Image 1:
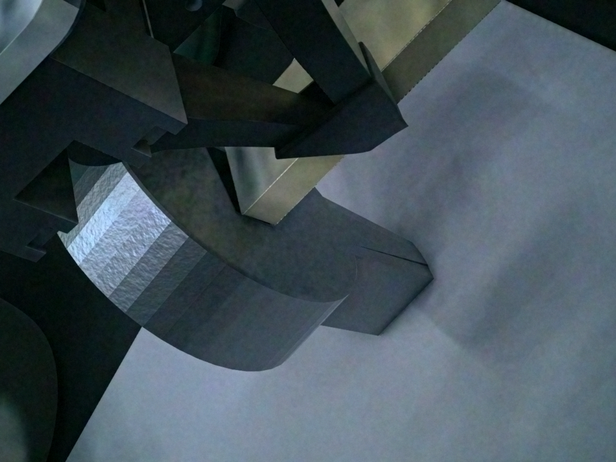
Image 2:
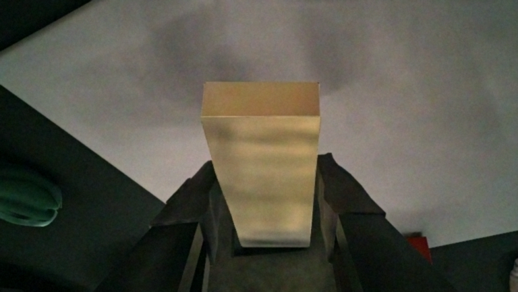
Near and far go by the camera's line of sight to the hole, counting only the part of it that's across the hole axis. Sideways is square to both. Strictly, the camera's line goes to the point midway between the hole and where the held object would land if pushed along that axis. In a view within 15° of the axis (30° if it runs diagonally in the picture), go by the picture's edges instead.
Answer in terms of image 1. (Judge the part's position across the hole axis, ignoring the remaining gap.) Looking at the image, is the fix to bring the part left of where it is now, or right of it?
The fix is to bring it left.
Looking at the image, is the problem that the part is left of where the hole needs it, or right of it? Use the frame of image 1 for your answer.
It's right of it.
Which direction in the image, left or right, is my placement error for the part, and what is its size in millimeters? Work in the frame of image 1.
Right, 2.2 mm
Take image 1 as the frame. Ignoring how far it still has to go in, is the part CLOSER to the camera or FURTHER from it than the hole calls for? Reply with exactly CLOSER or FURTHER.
CLOSER
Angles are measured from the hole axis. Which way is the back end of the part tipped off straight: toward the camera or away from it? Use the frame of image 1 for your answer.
The back end is tipped toward the camera.
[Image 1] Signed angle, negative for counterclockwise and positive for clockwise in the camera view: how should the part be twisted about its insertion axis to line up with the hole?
-2.5°
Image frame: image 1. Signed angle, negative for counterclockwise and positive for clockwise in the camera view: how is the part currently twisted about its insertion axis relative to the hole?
2.5°
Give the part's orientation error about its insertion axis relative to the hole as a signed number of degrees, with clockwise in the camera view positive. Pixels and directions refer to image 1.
2.5°
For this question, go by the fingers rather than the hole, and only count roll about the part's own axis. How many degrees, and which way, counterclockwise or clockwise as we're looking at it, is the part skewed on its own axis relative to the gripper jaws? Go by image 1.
2.2 degrees clockwise
